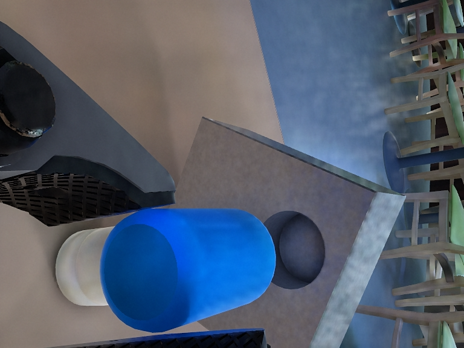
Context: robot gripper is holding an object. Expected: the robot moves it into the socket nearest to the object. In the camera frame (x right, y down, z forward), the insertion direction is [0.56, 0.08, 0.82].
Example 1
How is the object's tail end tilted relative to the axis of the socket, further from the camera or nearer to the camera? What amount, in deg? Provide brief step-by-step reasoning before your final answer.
If it were straight, the object would be seen about 34° from end-on
It's seen about 30° from end-on
Its tail end leans 34 - 30 = 4° nearer to the camera, so its leading end points further from the camera
Answer: Nearer, 4 deg
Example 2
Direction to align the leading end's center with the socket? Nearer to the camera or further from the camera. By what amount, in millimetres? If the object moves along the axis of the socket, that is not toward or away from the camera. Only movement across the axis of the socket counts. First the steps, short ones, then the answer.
Leading end at (232, 256), socket at (288, 249)
Gap along the axis ≈ 37.9 mm
Pushed straight in, it lands at (298, 248)
Its miss has a component of 9.6 px nearer to the camera
Scale that way ≈ 2.76 px/mm
Offset = 9.6 / 2.76 = 3.5 mm
Answer: Further, 3.5 mm
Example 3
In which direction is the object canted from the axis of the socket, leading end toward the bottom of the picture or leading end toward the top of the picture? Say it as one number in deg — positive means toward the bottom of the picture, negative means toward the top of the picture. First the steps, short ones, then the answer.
Leading end at (232, 256)
30 mm back along its center line: (158, 268)
If it were straight, that would be at (149, 266)
The difference has a component of 3.2 px toward the bottom of the picture
At about 5.0 px/mm, that's 3.2 / 5.0 = 0.6 mm
Its tail end leans asin(0.6 / 30) = 1° that way, so its leading end points toward the top of the picture
Answer: -1
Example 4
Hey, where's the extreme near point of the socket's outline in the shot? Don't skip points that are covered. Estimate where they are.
(324, 245)
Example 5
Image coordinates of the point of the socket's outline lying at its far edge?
(255, 253)
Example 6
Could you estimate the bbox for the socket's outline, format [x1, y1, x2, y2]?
[255, 210, 324, 289]
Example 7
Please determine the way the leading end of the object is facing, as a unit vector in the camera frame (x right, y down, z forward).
[0.49, 0.07, 0.87]
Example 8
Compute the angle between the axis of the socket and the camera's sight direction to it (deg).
28 deg
